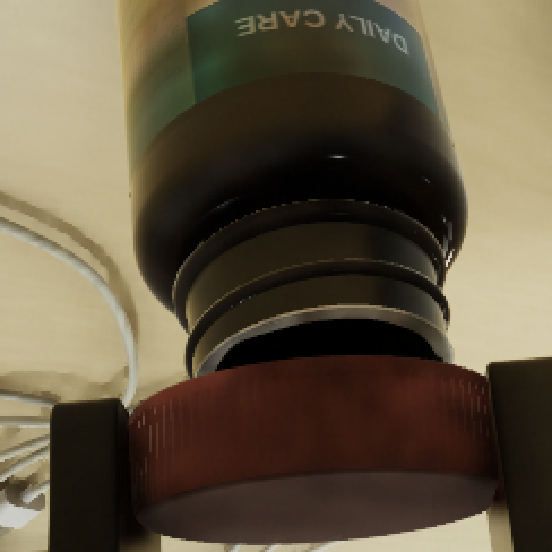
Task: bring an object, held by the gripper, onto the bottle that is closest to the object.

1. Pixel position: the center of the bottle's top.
(324, 383)

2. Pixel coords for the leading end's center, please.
(315, 416)

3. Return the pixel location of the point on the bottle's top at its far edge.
(332, 441)

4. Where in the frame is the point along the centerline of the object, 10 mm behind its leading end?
(322, 504)

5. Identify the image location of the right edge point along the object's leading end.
(501, 400)

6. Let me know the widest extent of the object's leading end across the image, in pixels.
376

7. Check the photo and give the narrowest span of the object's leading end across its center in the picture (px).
103

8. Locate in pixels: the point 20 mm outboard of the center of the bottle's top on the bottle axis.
(345, 522)

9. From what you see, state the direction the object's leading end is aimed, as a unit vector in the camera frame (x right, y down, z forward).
[-0.07, -0.97, 0.24]

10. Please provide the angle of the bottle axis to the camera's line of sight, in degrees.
60.8

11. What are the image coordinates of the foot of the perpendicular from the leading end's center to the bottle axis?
(340, 488)

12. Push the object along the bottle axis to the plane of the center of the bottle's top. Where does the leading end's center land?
(298, 300)

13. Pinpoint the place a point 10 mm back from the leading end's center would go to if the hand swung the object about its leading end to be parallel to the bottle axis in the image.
(327, 498)

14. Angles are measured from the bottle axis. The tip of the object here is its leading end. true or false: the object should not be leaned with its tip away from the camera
false

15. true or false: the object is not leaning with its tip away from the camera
true

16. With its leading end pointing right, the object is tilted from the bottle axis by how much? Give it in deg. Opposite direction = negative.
4.1

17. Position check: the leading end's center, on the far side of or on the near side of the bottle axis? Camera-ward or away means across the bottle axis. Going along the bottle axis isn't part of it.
near side

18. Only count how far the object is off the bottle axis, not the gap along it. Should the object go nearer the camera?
No
